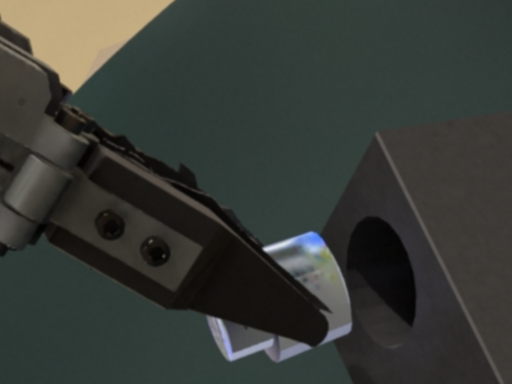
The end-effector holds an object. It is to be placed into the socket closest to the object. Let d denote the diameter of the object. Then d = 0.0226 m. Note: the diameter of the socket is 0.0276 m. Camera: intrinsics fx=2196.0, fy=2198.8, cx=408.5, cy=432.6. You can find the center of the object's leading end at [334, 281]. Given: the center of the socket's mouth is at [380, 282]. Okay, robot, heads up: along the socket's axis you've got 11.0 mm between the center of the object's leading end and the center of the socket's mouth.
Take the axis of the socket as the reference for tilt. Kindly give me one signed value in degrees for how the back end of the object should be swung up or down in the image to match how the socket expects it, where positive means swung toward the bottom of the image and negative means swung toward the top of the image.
-9°

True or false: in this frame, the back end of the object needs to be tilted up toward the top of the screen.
True

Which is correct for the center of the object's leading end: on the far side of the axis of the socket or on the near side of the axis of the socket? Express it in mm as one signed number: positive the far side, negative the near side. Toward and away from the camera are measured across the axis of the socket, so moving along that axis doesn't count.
-0.6

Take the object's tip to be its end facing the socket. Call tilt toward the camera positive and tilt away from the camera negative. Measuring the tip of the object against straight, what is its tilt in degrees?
+14°

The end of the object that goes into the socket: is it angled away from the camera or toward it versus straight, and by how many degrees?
Toward the camera, 14°

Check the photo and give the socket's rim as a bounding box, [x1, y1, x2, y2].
[346, 216, 416, 348]

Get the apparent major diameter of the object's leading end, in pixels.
107

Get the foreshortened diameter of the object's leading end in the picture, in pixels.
26

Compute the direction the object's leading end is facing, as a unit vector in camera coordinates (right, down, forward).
[0.90, -0.35, 0.25]

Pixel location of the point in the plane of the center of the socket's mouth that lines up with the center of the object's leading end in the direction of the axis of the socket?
[380, 272]

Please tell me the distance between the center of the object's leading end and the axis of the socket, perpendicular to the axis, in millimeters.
2.1
